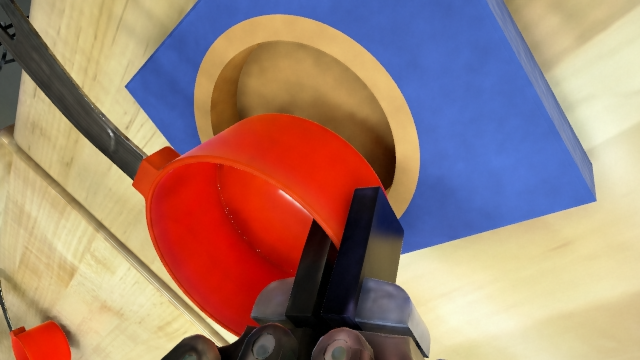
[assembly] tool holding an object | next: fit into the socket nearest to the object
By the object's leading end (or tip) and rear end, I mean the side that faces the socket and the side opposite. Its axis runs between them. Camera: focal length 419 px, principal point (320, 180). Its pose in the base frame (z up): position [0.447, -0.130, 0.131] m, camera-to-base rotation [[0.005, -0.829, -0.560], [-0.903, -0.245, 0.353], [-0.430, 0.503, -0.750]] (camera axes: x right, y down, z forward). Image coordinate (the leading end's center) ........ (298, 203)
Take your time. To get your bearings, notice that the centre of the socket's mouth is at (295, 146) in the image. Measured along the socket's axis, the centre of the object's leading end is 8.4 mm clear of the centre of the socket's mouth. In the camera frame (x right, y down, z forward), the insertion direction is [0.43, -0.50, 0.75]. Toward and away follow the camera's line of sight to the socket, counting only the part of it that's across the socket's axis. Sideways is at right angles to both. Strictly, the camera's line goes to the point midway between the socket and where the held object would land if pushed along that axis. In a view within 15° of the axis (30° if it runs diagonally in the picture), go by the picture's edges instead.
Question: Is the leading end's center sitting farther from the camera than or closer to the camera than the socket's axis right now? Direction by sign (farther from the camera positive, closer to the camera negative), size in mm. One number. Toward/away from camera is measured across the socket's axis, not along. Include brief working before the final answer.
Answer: Leading end at (298, 203), socket at (295, 146)
Gap along the axis ≈ 8.4 mm
Pushed straight in, it lands at (309, 191)
Its miss has a component of 23.2 px farther from the camera
Scale that way ≈ 2.06 px/mm
Offset = 23.2 / 2.06 = 11.3 mm
So: +11.3
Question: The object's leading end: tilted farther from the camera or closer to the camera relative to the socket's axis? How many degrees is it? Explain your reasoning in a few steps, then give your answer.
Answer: If it were straight, the object would be seen about 46° from end-on
It's seen about 45° from end-on
Its rear end leans 46 - 45 = 1° closer to the camera, so its leading end points farther from the camera
So: 1 degree farther
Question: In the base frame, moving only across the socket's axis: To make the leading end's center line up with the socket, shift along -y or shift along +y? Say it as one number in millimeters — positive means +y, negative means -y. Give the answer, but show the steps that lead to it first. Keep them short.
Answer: Move right ≈ -14.9 mm, along [-0.59, -0.80, 0.00]
Move farther from the camera ≈ -11.3 mm, along [-0.80, 0.59, 0.00]
y: -14.9 × -0.8 + -11.3 × 0.59 = 5.3 mm
So: +5.3
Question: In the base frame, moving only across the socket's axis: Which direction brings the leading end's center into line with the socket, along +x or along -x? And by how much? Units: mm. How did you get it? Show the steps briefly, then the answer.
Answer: Move right ≈ -14.9 mm, along [-0.59, -0.80, 0.00]
Move farther from the camera ≈ -11.3 mm, along [-0.80, 0.59, 0.00]
x: -14.9 × -0.59 + -11.3 × -0.8 = 17.8 mm
So: 17.8 mm +x
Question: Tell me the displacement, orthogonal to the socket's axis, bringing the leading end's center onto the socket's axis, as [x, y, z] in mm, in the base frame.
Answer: [17.9, 5.3, 0.0]
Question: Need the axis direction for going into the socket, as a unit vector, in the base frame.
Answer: [0.00, 0.00, -1.00]
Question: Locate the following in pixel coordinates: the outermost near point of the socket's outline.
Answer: (357, 74)
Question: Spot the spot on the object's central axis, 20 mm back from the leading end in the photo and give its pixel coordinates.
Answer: (269, 237)
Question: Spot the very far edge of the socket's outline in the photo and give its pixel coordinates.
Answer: (250, 197)
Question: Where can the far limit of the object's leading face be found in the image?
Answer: (255, 245)
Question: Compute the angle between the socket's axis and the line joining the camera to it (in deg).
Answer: 40
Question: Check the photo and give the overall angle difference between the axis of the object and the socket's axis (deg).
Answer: 1
